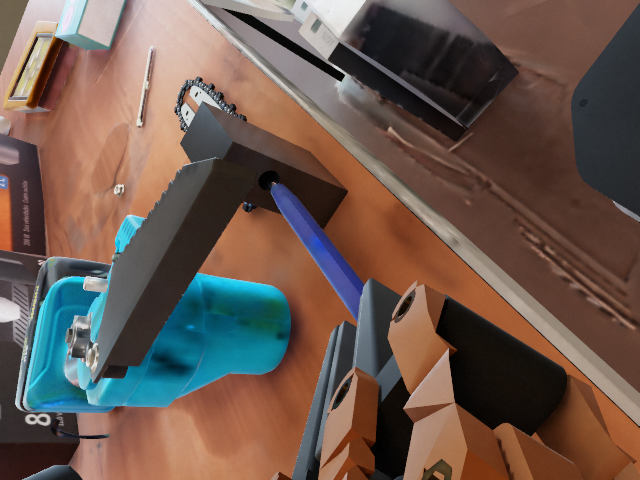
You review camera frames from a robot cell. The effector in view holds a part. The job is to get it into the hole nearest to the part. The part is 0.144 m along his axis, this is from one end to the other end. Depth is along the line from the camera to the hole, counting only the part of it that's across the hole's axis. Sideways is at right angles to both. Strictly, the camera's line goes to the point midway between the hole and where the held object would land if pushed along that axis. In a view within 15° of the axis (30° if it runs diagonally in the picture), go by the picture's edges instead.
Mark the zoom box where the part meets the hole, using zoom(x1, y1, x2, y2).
zoom(240, 140, 340, 240)
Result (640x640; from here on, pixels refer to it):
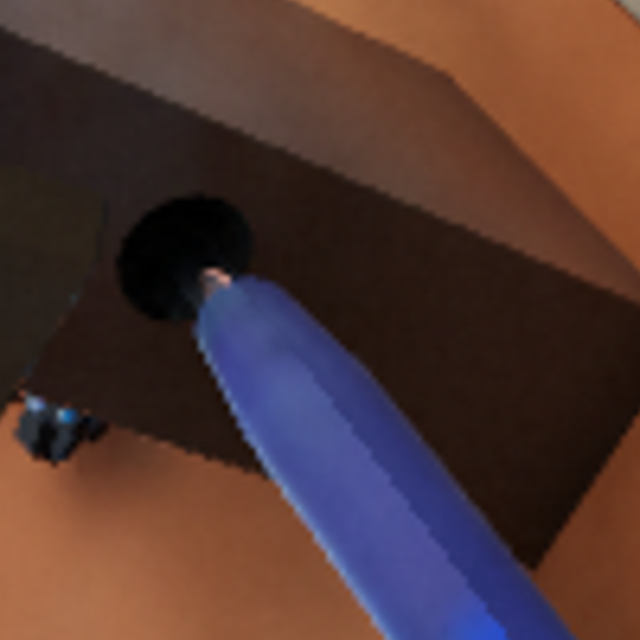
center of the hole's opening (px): x=185, y=259
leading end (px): x=207, y=276
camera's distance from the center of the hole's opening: 24.4 cm
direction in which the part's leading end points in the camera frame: [-0.40, -0.50, 0.77]
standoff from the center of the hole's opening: 4 mm
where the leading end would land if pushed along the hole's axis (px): x=189, y=252
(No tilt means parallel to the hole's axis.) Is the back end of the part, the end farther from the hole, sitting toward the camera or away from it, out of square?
Toward the camera
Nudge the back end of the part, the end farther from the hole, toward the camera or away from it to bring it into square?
Away from it
